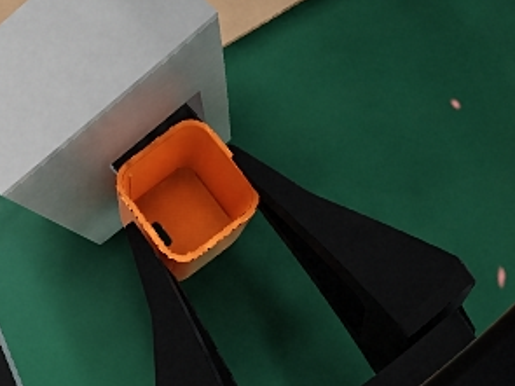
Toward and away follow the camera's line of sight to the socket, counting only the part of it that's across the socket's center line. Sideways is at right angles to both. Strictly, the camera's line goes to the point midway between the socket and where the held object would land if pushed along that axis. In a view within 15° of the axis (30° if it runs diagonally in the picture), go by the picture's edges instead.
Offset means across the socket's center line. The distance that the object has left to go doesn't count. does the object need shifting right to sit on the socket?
yes
